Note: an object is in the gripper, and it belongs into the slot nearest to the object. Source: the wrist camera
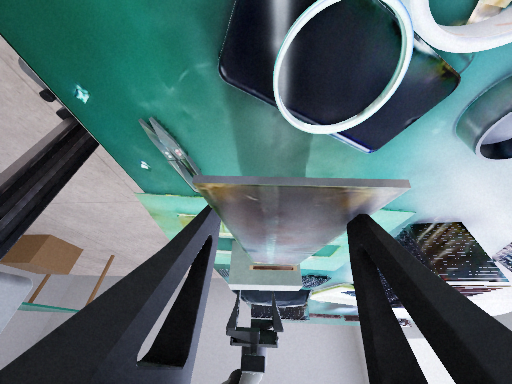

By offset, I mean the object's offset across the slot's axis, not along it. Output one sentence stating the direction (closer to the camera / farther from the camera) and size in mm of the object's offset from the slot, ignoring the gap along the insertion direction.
The object is 6.9 mm closer to the camera.
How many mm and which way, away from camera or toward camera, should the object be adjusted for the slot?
6.9 mm away from the camera.
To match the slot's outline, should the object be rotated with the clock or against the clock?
against
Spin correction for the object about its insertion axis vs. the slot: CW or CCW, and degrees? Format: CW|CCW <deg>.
CCW 3
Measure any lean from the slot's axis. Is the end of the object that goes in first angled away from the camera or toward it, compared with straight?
away
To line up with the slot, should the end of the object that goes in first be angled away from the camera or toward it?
toward
